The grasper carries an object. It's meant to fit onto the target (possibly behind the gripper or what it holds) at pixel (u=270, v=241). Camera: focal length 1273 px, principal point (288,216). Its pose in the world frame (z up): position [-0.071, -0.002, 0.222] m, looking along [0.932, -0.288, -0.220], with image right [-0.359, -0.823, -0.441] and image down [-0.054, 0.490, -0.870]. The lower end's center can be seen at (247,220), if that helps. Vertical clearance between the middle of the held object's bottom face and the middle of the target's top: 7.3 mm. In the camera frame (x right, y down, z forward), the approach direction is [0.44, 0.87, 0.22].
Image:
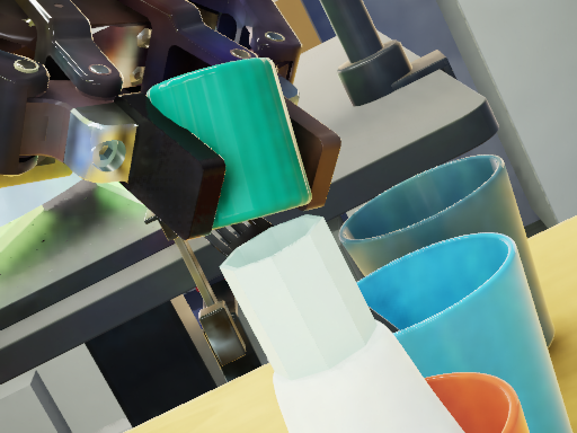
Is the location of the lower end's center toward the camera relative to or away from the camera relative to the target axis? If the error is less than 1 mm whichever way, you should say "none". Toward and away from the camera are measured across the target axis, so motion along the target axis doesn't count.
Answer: Away
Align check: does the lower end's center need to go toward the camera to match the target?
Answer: Yes
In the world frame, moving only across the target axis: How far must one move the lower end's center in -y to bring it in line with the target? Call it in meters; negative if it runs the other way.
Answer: 0.0020
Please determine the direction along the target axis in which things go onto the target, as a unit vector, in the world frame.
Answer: [0.00, 0.00, -1.00]
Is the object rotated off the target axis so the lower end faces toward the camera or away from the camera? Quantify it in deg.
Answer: Toward, 11°
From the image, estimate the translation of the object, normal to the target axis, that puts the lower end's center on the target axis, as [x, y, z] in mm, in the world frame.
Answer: [-2.8, -2.0, 0.0]
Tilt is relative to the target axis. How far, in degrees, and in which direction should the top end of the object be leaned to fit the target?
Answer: 12° to the left
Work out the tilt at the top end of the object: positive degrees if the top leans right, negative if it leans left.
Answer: +12°
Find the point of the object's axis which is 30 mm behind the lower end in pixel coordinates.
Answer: (217,105)
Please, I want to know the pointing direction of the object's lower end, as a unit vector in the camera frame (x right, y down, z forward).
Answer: [0.26, 0.97, 0.02]
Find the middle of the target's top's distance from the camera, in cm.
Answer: 32.2 cm
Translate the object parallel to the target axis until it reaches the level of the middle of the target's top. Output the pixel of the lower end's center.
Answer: (260,244)
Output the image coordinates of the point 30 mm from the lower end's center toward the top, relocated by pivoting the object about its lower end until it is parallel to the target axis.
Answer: (193,114)
